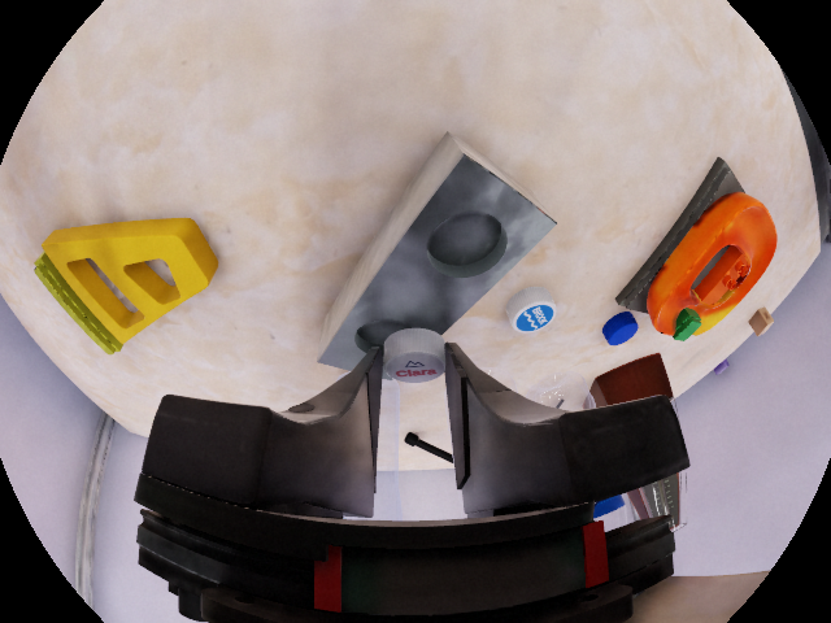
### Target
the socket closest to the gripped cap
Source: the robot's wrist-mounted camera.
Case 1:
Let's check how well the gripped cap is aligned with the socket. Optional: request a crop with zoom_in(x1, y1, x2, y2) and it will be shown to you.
zoom_in(330, 260, 510, 440)
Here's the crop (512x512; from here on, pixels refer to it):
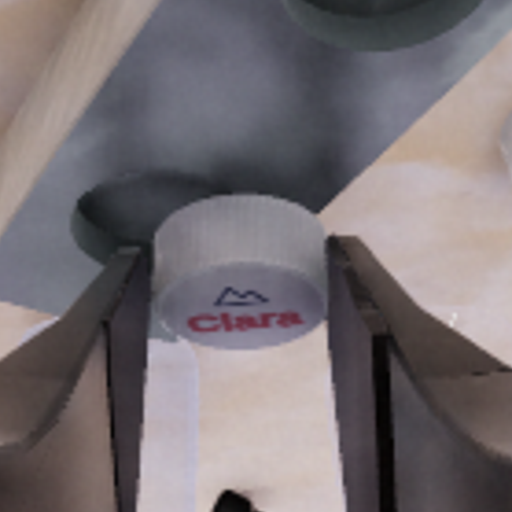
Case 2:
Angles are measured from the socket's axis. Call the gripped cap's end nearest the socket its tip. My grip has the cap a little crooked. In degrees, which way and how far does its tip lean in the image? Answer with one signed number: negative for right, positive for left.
-4°
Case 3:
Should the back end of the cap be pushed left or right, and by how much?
Right, 4°
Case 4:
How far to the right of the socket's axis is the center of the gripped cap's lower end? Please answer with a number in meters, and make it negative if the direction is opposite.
0.014
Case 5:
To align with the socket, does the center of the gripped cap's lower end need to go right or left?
left
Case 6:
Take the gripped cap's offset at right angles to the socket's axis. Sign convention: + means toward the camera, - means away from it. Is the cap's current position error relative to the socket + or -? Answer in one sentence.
The error is -.
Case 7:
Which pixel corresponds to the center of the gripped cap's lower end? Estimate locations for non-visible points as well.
(241, 247)
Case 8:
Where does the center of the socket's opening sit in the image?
(158, 227)
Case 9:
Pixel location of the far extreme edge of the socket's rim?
(165, 275)
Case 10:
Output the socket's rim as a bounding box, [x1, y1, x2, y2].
[70, 170, 247, 275]
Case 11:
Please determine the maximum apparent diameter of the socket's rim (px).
177 px
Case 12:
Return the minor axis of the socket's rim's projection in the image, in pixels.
105 px
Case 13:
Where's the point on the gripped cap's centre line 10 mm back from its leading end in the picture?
(242, 296)
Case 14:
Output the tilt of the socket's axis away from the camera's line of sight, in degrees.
54 deg
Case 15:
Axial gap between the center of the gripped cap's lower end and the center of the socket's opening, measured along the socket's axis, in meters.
0.004 m
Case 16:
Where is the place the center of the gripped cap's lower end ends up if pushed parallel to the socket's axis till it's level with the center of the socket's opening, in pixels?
(239, 228)
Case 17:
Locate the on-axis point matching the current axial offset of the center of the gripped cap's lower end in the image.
(159, 246)
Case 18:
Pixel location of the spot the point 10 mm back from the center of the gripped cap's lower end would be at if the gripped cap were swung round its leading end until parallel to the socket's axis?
(246, 296)
